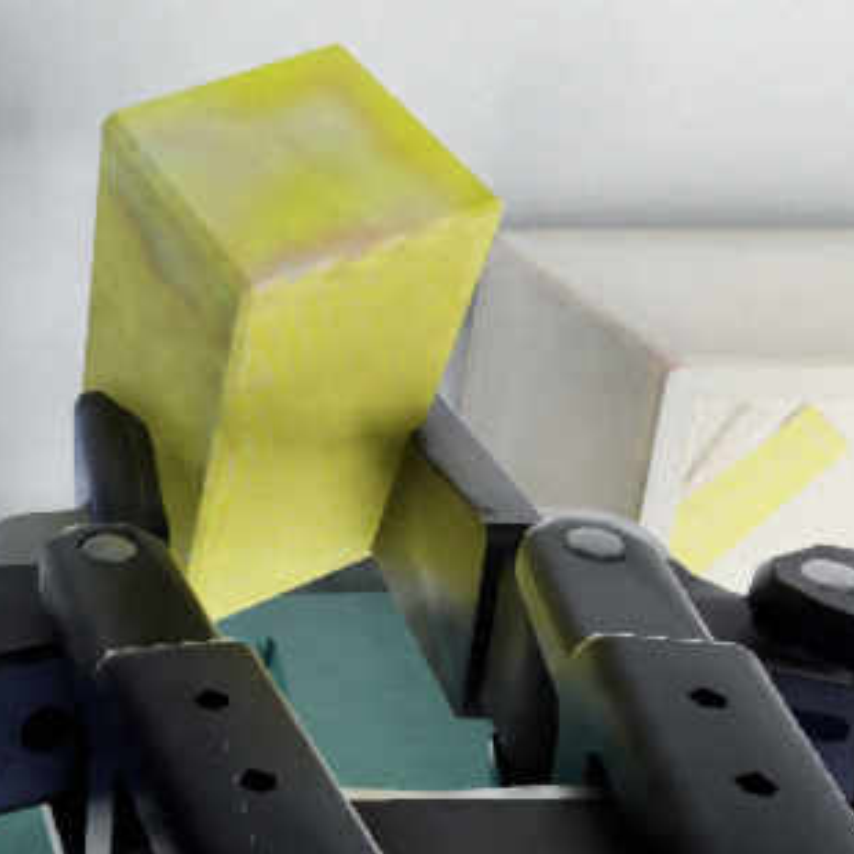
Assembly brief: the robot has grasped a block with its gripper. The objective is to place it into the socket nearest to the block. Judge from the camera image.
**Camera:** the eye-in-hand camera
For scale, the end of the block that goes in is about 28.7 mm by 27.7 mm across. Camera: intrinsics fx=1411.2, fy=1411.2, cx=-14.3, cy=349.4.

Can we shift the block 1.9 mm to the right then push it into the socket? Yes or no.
No. That move goes the wrong way. Swing the block's back end 3° to the left and 15° further from the camera, pivoting on its leading end. Roll it 23° clockwise, as seen from its back end. Move the block 1.9 mm to the left. Then push it straight in.
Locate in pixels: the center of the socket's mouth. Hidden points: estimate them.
(187, 714)
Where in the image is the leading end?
(222, 510)
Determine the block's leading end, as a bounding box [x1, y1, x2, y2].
[73, 397, 380, 639]
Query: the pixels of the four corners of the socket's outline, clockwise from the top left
(72, 641), (273, 636), (316, 796), (88, 802)
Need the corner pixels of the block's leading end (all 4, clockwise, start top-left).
(73, 468), (261, 397), (380, 554), (178, 639)
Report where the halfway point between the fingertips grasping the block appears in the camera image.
(250, 459)
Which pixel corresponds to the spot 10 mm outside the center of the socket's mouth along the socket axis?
(192, 664)
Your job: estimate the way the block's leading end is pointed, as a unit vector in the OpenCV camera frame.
[0.01, 0.66, 0.75]
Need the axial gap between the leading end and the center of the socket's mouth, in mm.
37.8
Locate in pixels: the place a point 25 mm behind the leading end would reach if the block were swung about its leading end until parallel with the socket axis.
(240, 346)
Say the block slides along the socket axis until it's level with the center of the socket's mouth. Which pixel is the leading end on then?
(200, 714)
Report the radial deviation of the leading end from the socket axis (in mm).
1.9
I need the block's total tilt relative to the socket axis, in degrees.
15
